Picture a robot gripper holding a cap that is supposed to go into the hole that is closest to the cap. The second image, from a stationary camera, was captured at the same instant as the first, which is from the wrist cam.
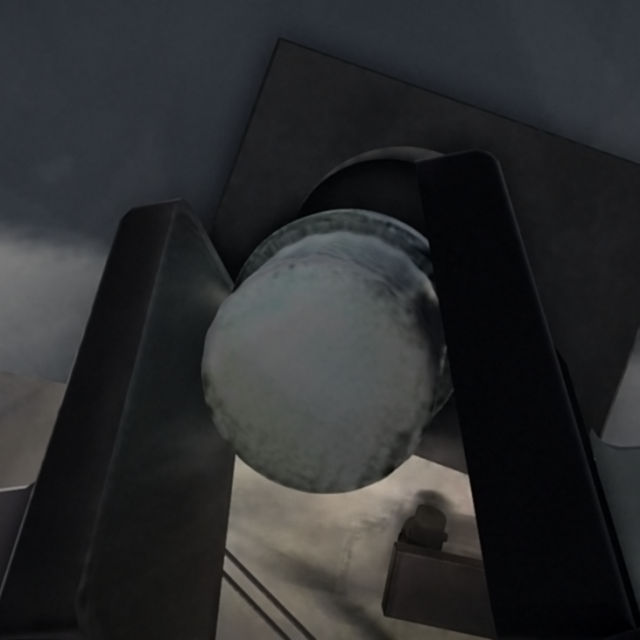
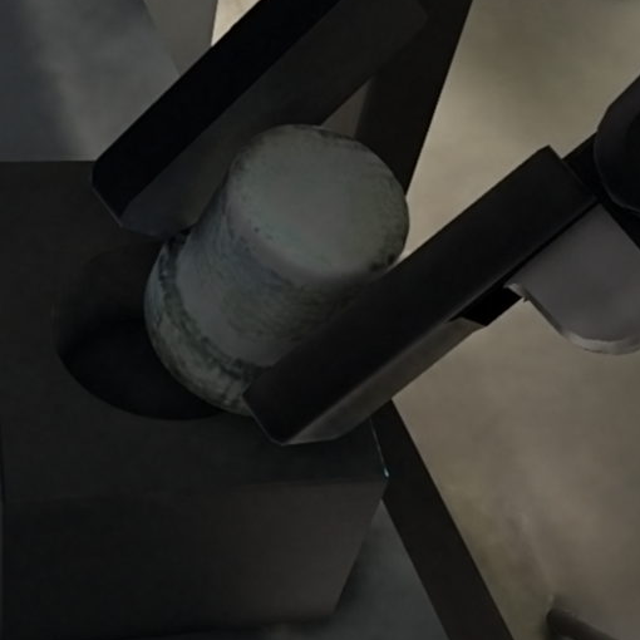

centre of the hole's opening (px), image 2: (168, 325)
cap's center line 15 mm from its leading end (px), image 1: (331, 350)
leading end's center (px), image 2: (248, 321)
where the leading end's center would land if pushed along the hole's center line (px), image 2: (241, 349)
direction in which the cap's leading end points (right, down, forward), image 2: [-0.30, 0.52, 0.80]
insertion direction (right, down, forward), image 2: [-0.15, 0.66, 0.74]
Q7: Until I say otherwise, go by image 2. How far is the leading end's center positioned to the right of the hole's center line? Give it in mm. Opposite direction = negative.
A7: 9.2
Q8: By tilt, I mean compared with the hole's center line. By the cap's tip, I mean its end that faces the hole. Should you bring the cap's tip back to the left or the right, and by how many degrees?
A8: The right, 10.4°
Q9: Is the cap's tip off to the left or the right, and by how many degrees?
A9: The left, 10.4°
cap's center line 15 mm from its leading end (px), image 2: (291, 249)
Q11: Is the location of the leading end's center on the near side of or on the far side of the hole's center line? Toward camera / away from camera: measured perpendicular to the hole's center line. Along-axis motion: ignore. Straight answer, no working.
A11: near side
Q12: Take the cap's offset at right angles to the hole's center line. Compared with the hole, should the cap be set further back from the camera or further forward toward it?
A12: Further back
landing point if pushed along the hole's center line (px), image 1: (346, 313)
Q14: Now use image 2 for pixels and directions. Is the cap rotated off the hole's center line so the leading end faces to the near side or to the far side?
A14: far side
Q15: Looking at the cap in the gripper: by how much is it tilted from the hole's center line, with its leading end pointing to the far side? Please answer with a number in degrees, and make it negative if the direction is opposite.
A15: 6.7
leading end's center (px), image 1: (349, 318)
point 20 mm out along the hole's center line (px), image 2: (187, 206)
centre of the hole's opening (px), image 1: (402, 261)
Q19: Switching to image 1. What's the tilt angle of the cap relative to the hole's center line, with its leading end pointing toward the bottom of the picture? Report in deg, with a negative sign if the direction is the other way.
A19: -4.1
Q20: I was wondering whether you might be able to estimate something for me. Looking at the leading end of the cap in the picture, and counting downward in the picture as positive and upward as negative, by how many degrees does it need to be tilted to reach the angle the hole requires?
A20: +4.1°
